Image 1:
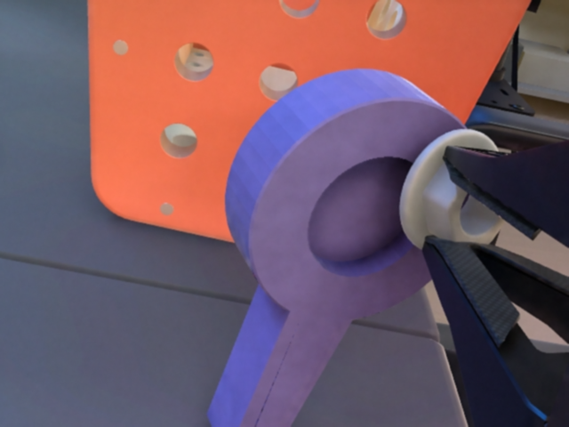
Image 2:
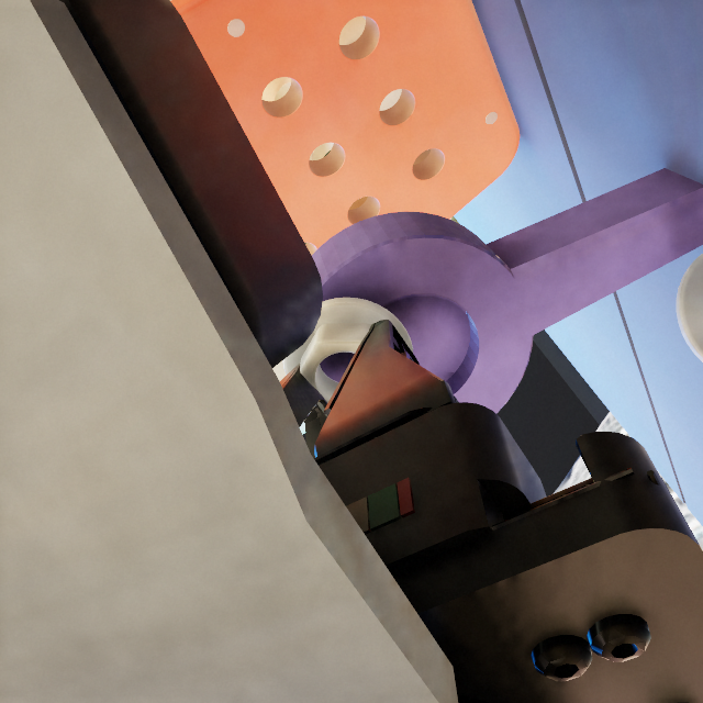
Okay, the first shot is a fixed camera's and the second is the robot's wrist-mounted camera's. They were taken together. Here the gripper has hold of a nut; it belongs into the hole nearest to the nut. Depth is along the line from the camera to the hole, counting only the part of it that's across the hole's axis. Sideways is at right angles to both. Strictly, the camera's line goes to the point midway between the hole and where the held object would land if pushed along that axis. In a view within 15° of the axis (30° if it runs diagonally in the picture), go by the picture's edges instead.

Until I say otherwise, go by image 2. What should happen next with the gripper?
Tilt the nut's tail end 11 degrees right and 6 degrees away from the camera, pivoting on its leading end. Shift the nut 16.0 mm right and 12.0 mm away from the camera. Then push it straight in.
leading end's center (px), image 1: (448, 190)
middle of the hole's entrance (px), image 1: (371, 219)
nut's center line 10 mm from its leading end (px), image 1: (476, 203)
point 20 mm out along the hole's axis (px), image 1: (408, 261)
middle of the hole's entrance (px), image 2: (414, 355)
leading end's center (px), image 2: (348, 356)
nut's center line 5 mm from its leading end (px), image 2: (347, 365)
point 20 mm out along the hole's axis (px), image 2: (434, 394)
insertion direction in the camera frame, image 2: [-0.17, -0.47, 0.87]
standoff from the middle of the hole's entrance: 6.8 mm
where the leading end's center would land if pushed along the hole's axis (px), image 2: (344, 343)
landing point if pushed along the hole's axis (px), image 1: (434, 178)

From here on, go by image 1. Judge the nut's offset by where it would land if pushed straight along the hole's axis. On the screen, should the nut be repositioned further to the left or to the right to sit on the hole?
It should be repositioned further to the left.

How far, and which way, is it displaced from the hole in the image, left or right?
19.3 mm right
